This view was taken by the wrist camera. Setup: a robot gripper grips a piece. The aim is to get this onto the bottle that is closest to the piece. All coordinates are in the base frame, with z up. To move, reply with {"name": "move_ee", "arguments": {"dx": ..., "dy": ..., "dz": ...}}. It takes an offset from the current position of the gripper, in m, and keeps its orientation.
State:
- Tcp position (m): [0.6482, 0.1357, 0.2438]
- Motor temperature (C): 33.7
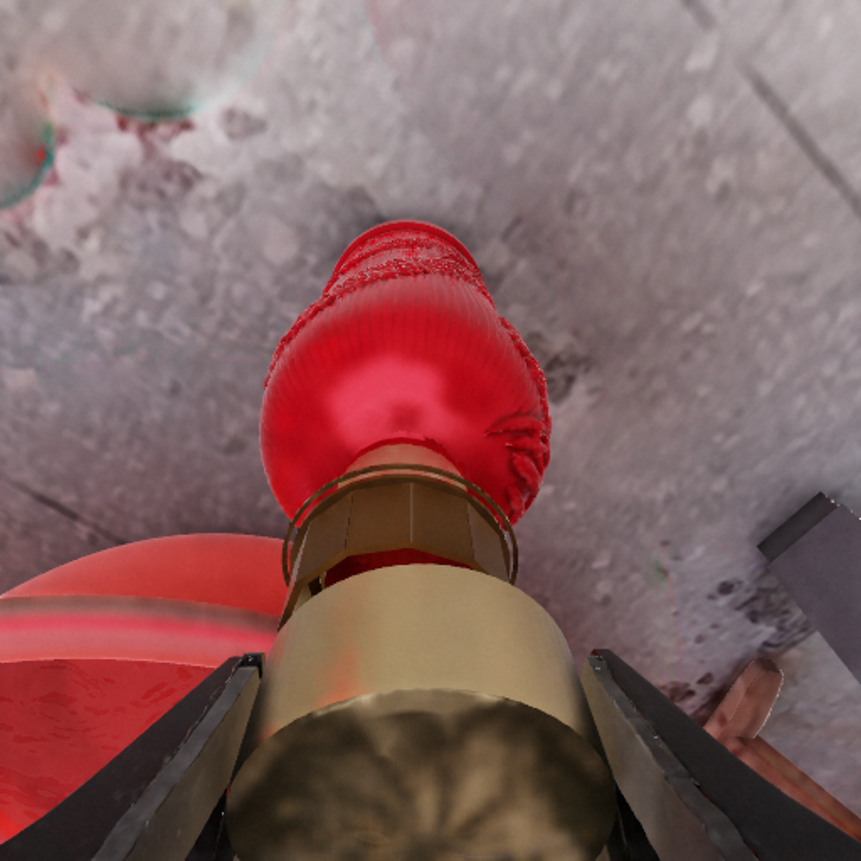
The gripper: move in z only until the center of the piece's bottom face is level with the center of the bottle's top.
{"name": "move_ee", "arguments": {"dx": 0.0000, "dy": 0.0000, "dz": -0.0122}}
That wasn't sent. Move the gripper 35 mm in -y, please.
{"name": "move_ee", "arguments": {"dx": 0.0000, "dy": -0.0350, "dz": 0.0000}}
